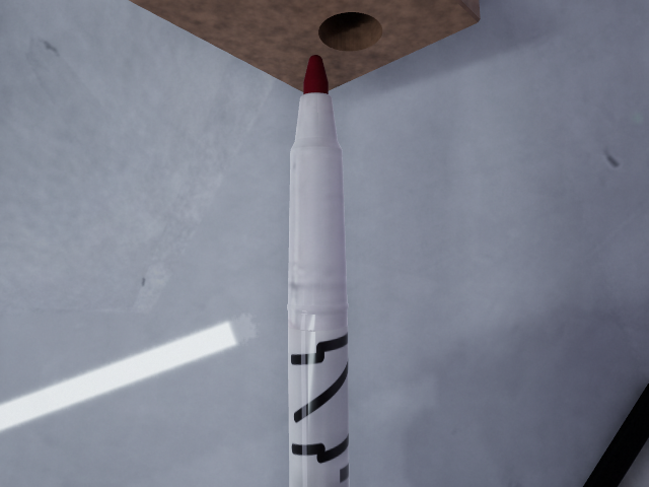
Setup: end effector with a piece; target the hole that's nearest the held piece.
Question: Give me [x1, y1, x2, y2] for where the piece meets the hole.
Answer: [110, 0, 440, 330]
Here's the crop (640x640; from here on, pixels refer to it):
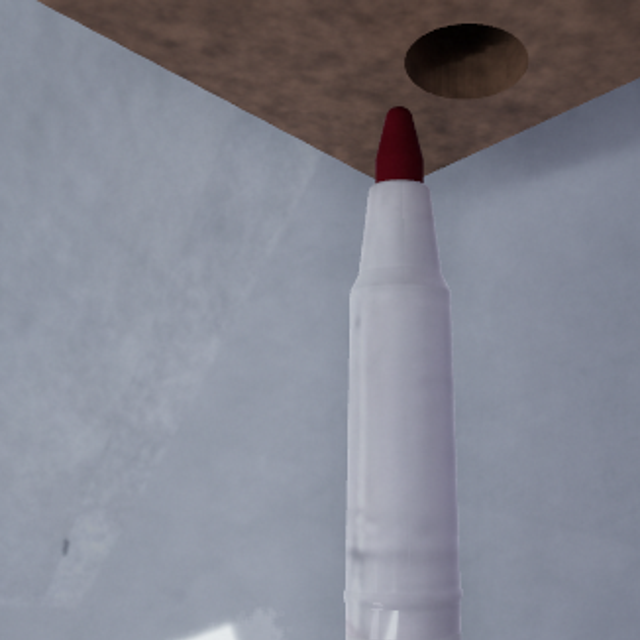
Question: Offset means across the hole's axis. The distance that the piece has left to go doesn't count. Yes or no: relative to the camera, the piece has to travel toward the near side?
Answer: Yes
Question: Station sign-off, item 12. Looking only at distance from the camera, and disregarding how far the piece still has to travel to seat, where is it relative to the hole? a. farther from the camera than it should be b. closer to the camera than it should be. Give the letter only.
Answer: a
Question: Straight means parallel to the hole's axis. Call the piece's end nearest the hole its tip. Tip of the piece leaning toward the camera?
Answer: Yes
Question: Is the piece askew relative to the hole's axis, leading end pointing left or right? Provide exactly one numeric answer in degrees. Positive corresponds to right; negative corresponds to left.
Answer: 0
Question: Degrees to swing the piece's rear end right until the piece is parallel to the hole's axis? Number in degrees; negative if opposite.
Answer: 0
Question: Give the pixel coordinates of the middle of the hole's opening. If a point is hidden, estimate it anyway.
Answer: [466, 63]
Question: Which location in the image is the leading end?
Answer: [398, 108]
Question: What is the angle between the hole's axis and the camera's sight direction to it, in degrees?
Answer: 56°
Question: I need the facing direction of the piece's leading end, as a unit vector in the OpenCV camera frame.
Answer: [-0.01, -1.00, -0.01]
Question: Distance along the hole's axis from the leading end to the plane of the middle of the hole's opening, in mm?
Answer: 2.8 mm
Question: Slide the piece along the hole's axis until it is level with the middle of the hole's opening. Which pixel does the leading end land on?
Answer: [399, 76]
